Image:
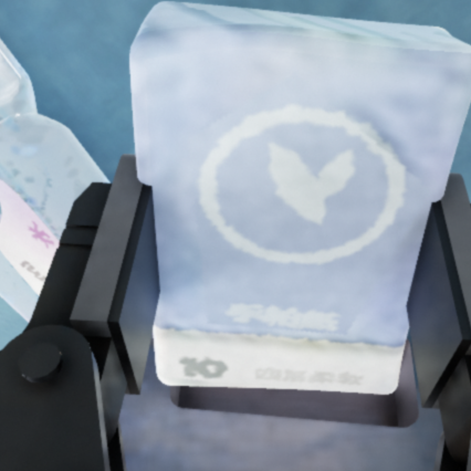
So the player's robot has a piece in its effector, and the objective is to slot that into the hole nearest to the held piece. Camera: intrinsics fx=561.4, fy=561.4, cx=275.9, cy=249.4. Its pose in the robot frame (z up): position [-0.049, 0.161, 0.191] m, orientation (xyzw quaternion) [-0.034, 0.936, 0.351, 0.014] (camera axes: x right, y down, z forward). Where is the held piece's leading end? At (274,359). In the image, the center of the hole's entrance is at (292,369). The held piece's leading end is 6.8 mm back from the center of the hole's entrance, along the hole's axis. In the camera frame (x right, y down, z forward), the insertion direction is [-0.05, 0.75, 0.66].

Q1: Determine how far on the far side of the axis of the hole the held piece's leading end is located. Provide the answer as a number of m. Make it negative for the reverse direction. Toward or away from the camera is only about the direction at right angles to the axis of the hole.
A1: -0.0027

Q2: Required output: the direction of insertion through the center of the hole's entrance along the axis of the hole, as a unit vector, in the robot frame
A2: [0.00, 1.00, 0.00]

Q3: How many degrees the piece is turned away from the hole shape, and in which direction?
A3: 2° counterclockwise

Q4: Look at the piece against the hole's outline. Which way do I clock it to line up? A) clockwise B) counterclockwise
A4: A

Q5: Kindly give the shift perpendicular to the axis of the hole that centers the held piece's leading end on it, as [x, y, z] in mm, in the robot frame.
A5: [-4.5, 0.0, -2.6]

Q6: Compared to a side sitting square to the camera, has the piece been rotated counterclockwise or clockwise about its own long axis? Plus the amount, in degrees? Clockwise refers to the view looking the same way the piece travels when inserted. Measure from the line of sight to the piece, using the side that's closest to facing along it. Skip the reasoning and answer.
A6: Counterclockwise, 3°

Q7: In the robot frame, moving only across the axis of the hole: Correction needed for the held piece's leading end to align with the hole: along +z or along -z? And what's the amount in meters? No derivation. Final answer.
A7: -z, 0.0026 m

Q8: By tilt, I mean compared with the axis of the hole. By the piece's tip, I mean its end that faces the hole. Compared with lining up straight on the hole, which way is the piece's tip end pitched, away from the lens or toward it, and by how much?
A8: Toward the lens, 6°

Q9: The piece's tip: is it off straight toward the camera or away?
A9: Toward, by 6°.

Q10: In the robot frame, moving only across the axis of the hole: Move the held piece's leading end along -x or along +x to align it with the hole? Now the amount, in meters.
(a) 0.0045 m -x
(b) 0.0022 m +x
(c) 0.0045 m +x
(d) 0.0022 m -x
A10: a
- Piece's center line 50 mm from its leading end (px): (290,167)
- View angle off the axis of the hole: 37°
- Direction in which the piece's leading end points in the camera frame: [-0.06, 0.82, 0.57]
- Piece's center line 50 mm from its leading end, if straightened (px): (289,183)
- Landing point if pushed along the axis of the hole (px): (273,376)
